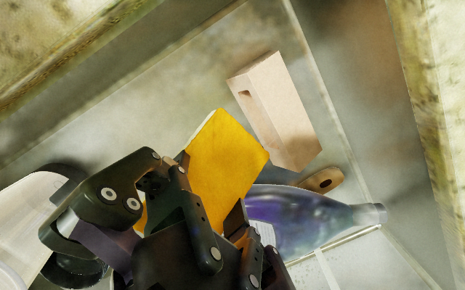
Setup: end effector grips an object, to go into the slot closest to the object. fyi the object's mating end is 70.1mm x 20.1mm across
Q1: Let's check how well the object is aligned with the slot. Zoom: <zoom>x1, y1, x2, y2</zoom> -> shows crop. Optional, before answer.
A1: <zoom>110, 20, 300, 210</zoom>
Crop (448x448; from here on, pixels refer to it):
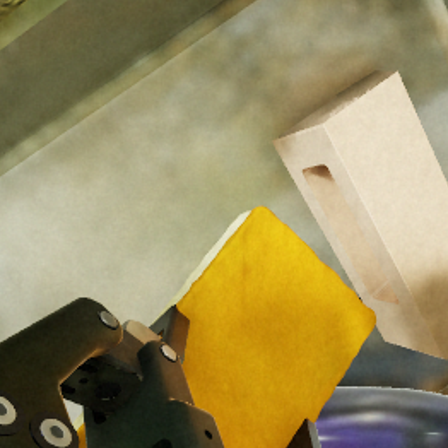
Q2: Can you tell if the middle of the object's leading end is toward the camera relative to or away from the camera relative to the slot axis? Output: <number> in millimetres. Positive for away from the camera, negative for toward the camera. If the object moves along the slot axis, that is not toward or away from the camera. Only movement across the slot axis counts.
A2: -11.1
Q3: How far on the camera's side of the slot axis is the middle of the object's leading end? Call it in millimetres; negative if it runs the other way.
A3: 11.1
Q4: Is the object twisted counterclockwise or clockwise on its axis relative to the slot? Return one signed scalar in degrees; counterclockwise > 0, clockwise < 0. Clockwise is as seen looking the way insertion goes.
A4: 5
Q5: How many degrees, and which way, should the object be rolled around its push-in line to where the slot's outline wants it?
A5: 5° clockwise.
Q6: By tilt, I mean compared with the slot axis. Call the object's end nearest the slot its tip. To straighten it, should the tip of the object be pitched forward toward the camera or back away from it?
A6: The tip should be pitched forward toward the camera.
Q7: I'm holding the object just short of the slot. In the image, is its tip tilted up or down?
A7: Up
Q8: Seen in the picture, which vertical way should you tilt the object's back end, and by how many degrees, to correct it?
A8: Up, 14°
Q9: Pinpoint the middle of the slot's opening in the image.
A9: (351, 237)
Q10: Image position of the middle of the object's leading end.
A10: (314, 263)
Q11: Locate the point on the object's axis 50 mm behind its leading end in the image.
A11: (243, 364)
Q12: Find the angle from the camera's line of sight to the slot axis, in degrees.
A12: 63°
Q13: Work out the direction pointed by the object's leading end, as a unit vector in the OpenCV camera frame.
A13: [0.55, -0.77, 0.33]
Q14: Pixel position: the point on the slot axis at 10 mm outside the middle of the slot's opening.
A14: (335, 251)
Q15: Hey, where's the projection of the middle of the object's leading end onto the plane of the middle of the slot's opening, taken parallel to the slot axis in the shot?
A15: (358, 227)
